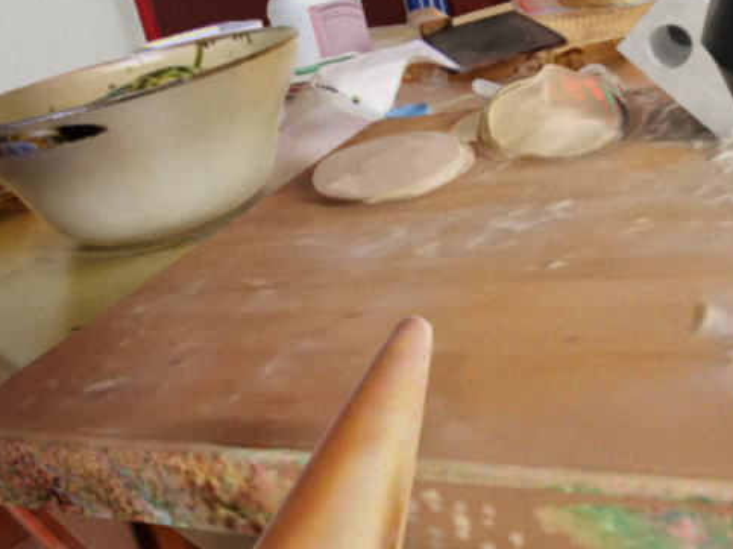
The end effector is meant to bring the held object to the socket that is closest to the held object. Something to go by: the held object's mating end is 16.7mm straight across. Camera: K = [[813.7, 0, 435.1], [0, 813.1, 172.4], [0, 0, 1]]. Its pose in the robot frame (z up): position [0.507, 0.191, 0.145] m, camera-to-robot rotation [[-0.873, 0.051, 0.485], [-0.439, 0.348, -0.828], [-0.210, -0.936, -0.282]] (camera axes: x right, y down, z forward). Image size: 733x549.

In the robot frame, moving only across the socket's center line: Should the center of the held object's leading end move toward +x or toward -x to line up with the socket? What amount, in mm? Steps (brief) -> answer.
Move to the right ≈ -0.1 mm, along [-0.97, 0.00, -0.23]
Move toward the bottom of the picture ≈ -0.3 mm, along [0.23, 0.00, -0.97]
x: -0.1 × -0.97 + -0.3 × 0.23 = 0.0 mm
Final answer: 0.0 mm

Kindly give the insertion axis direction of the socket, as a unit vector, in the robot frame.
[0.00, -1.00, 0.00]

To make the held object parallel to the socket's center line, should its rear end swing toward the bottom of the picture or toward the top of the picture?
up

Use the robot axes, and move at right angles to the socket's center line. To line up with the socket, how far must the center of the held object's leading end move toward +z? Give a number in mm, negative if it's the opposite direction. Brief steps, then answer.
Move to the right ≈ -0.1 mm, along [-0.97, 0.00, -0.23]
Move toward the bottom of the picture ≈ -0.3 mm, along [0.23, 0.00, -0.97]
z: -0.1 × -0.23 + -0.3 × -0.97 = 0.3 mm
Final answer: 0.3

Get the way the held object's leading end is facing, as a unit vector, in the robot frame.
[0.16, -0.96, 0.21]

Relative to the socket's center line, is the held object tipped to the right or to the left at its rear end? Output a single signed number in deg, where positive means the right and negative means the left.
12

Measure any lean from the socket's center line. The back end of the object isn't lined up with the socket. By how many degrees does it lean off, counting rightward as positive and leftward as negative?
+12°

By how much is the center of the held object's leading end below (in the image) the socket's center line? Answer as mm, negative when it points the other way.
0.3

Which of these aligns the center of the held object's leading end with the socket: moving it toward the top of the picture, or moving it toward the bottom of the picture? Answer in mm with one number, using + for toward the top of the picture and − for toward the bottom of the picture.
0.3

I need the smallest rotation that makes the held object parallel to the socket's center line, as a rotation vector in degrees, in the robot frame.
[12, 0, -10]
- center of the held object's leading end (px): (417, 322)
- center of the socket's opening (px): (669, 46)
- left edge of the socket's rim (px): (646, 44)
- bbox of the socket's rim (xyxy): [646, 24, 692, 68]
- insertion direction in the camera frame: [0.44, -0.35, 0.83]
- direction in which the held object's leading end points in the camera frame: [0.24, -0.52, 0.82]
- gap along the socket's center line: 213.3 mm
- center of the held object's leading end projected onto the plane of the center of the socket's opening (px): (669, 47)
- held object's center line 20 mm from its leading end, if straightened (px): (356, 389)
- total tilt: 15 deg
